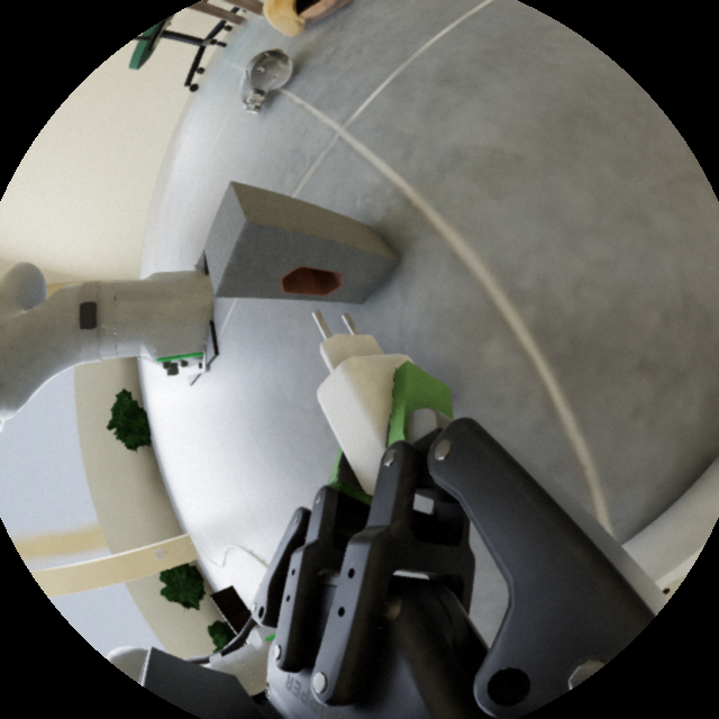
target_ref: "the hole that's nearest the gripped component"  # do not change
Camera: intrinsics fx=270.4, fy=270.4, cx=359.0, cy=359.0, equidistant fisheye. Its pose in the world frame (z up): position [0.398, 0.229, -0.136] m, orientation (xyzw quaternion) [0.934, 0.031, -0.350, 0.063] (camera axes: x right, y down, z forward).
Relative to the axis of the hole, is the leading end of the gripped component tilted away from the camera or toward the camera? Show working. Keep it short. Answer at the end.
If it were straight, the gripped component would be seen about 61° from end-on
It's seen about 57° from end-on
Its back end leans 61 - 57 = 4° toward the camera, so its leading end points away from the camera
Answer: Away

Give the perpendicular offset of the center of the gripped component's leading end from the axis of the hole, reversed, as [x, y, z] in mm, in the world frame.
[6.7, 5.6, 10.4]

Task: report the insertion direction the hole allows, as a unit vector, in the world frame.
[-0.64, 0.77, 0.00]

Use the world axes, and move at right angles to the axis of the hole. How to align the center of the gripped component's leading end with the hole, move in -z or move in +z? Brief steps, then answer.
Move right ≈ 0.4 mm, along [0.60, 0.50, -0.62]
Move away from the camera ≈ -13.6 mm, along [-0.48, -0.40, -0.78]
z: 0.4 × -0.62 + -13.6 × -0.78 = 10.4 mm
Answer: +z

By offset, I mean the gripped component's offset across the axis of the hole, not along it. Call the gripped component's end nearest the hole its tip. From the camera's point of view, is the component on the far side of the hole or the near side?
The far side

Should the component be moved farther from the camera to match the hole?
No
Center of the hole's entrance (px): [313, 282]
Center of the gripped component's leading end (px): [331, 314]
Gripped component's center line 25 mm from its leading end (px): [355, 356]
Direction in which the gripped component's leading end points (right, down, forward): [-0.46, -0.81, 0.37]
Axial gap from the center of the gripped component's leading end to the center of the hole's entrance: 11.5 mm
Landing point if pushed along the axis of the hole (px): [321, 296]
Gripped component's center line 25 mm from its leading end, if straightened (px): [356, 357]
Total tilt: 4°
